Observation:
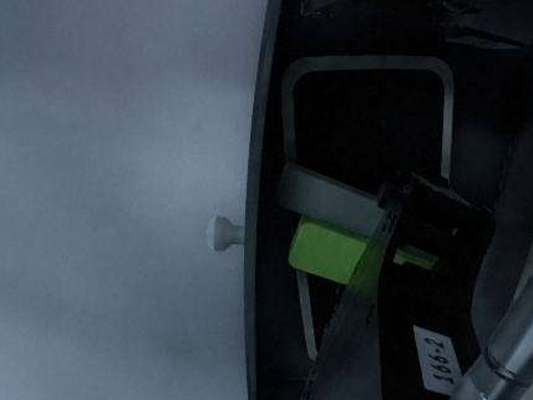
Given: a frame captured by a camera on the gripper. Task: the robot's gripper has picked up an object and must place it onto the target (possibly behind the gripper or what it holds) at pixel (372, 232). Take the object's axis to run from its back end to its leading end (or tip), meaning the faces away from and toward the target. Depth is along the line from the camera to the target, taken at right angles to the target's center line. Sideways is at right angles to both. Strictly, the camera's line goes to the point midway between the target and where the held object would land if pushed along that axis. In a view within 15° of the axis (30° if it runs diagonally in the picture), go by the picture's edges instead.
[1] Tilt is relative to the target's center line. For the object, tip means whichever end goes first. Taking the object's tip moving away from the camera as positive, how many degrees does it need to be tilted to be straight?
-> -3.6°
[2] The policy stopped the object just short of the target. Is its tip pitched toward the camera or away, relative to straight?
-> Its tip is pitched away from the camera.
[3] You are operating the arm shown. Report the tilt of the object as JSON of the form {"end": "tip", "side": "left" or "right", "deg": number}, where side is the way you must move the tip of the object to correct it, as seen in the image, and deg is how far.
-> {"end": "tip", "side": "left", "deg": 4.0}
